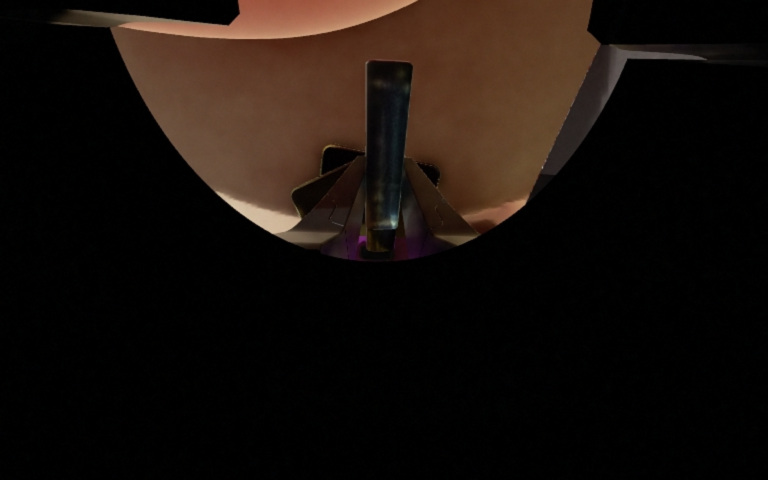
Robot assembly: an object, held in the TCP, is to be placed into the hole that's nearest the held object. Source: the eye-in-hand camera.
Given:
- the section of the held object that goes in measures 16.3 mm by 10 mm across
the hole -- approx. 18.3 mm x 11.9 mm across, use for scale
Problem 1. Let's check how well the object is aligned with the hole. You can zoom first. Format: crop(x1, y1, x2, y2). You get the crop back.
crop(300, 150, 460, 310)
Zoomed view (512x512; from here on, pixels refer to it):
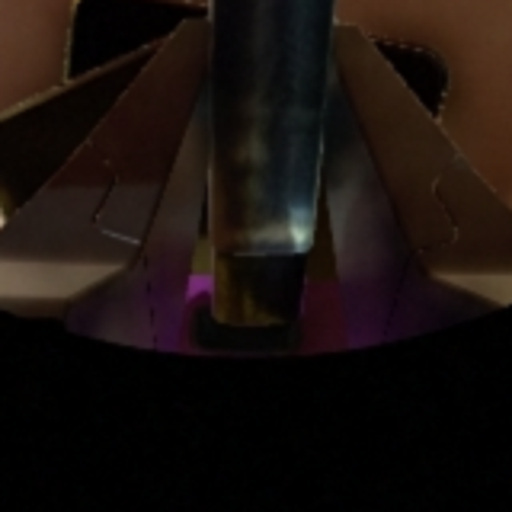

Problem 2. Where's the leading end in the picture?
x=256, y=311

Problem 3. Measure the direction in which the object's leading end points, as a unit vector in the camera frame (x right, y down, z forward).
[-0.05, 0.78, 0.62]

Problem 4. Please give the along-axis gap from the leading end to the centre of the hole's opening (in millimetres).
2 mm

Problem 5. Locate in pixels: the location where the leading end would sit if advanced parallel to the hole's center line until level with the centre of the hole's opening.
x=256, y=320

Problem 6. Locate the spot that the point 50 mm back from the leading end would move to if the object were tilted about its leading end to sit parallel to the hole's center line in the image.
x=267, y=51

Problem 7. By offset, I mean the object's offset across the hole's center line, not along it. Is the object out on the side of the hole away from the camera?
Yes

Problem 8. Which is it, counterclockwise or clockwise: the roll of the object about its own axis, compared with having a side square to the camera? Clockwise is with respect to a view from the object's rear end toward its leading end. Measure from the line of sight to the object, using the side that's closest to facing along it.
counterclockwise

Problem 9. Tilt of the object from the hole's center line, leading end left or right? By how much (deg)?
left, 0.4°
